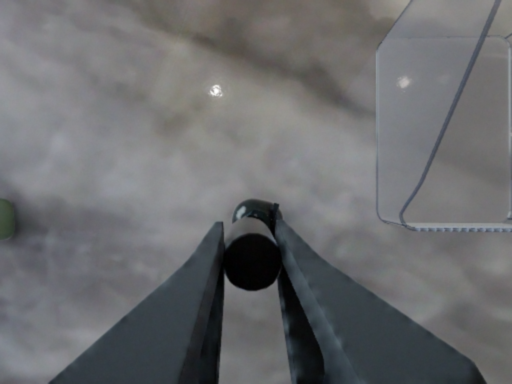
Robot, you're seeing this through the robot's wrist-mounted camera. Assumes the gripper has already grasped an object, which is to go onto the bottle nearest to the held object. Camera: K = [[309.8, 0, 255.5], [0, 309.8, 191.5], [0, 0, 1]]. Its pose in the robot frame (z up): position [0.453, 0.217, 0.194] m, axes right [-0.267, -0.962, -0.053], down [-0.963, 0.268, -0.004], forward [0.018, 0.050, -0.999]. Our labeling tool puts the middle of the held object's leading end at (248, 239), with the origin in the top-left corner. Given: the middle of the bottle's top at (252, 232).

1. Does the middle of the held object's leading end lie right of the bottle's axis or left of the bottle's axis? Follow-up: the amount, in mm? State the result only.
left, 1 mm
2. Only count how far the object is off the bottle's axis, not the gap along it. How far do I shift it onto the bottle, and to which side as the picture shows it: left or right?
1 mm to the right
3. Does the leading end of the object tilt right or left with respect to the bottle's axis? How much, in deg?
left, 6°
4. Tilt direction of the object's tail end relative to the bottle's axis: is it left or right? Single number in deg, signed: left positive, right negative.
-6
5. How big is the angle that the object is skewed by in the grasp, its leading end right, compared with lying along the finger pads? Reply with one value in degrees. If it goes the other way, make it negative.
0
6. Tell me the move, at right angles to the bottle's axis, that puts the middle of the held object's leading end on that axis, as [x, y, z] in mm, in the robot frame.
[2.5, -2.2, 0.0]
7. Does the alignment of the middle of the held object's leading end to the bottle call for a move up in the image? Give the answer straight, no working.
yes
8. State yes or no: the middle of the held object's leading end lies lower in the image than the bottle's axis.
yes
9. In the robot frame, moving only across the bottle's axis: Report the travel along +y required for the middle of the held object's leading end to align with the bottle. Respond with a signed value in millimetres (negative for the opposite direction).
-2
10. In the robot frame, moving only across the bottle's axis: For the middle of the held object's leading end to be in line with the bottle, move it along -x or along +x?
+x
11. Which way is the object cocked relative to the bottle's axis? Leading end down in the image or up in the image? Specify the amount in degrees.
up, 1°
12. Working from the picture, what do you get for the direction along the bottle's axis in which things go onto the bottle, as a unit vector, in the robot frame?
[0.00, 0.00, -1.00]
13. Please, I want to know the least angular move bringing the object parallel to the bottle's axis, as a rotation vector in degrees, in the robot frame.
[-6, 2, 0]
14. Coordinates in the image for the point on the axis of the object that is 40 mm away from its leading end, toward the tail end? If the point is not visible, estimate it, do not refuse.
(252, 259)
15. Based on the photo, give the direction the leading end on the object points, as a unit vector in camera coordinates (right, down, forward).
[-0.05, -0.01, 1.00]
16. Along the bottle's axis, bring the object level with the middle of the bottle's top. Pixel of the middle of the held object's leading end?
(249, 238)
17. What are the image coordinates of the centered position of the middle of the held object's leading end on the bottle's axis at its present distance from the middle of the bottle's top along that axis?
(251, 233)
